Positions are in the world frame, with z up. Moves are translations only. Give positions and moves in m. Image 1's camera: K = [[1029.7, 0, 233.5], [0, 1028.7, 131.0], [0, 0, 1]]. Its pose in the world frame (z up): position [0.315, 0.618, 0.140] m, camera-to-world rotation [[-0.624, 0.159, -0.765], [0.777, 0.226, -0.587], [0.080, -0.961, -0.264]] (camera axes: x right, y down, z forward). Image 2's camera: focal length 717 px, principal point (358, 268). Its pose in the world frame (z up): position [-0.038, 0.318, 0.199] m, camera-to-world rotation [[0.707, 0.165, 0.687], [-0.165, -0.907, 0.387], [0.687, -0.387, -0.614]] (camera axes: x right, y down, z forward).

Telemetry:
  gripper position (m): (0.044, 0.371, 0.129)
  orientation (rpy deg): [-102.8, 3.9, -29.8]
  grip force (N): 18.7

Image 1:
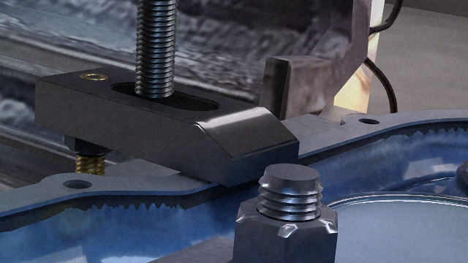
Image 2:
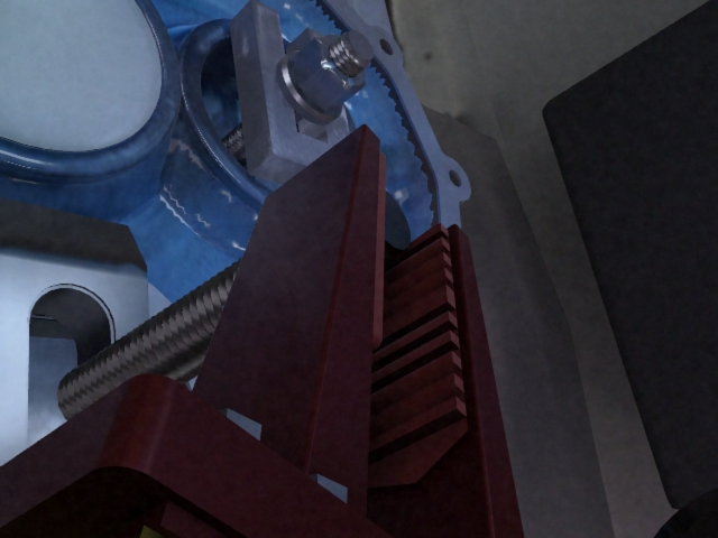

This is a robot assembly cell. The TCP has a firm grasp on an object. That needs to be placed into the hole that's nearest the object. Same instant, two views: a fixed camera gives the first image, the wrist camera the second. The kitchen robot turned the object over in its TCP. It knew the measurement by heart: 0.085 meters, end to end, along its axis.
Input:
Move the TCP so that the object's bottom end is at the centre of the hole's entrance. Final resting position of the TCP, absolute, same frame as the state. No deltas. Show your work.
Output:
Now at (0.044, 0.371, 0.129)
Move by (-0.002, 0.003, -0.002)
x: 0.044 - 0.002 = 0.042
y: 0.371 + 0.003 = 0.374
z: 0.129 - 0.002 = 0.127
Final answer: (0.042, 0.374, 0.127)
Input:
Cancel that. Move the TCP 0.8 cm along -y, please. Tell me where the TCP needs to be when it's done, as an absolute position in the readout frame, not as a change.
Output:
(0.044, 0.363, 0.129)
